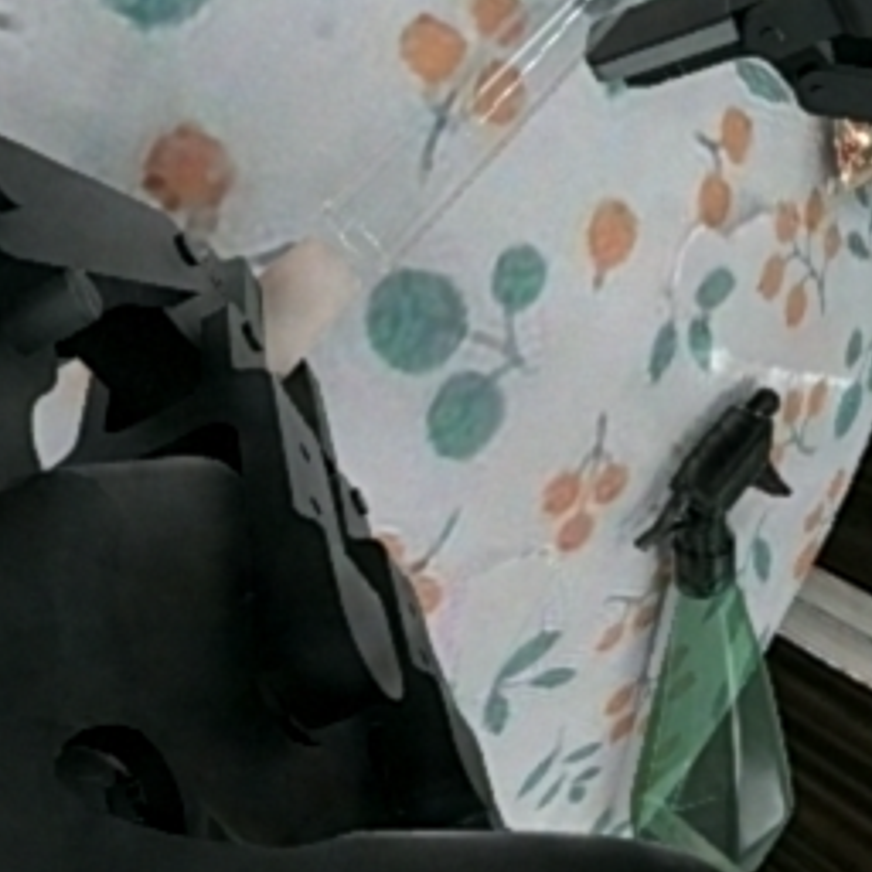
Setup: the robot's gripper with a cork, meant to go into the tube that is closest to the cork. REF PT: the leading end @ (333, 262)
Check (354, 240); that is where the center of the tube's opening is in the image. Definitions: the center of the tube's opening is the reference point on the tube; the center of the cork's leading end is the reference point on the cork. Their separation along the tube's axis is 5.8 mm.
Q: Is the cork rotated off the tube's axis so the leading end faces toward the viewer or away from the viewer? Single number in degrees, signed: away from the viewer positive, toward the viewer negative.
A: +7
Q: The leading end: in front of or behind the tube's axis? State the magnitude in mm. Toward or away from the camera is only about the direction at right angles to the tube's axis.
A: Can't tell exactly from this view: probably between 4.0 mm in front and 10.0 mm behind. A closer look or another angle would help.
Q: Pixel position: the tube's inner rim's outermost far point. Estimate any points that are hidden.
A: (348, 246)
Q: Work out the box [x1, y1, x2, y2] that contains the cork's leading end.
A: [305, 233, 362, 291]
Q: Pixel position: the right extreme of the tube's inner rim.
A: (384, 269)
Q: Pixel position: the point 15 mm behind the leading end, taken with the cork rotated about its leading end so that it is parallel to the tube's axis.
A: (283, 314)
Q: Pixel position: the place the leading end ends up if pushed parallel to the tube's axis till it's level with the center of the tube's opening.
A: (352, 243)
